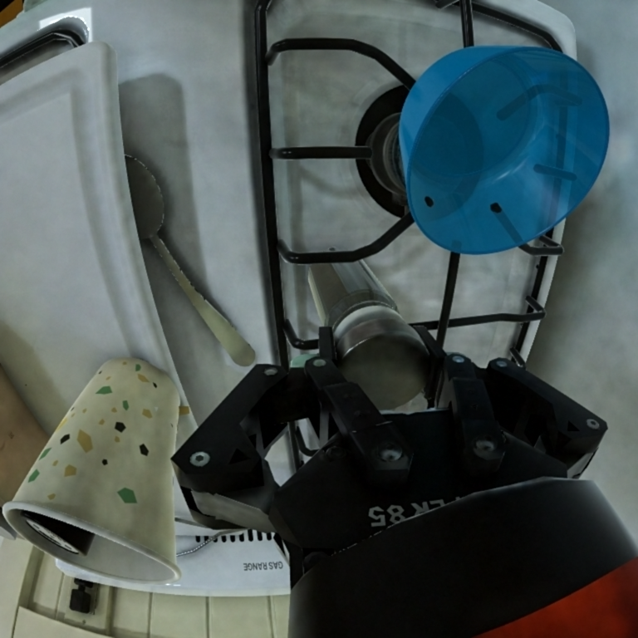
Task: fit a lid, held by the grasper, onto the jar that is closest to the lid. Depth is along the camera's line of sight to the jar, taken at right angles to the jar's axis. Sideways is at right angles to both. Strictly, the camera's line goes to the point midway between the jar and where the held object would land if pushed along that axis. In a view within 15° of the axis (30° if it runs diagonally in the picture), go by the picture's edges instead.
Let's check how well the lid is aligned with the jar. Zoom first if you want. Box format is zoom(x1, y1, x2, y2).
zoom(280, 250, 440, 410)
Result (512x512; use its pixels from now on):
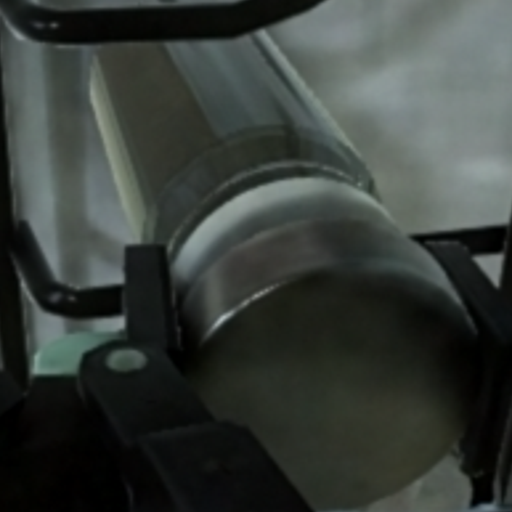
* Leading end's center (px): x=315, y=346
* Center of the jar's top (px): x=297, y=305
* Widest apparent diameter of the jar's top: 252 px
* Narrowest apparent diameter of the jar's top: 194 px
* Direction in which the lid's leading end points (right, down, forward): [-0.03, -0.46, 0.89]
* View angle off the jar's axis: 39.5°

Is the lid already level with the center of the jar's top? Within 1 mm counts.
No
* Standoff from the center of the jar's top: 1.0 cm
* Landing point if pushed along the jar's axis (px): x=296, y=306

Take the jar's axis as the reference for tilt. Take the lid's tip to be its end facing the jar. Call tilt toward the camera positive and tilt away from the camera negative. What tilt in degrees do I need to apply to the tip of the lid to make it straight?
+5.7°

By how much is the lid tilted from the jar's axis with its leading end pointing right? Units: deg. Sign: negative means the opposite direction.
+4.3
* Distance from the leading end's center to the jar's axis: 0.0 cm
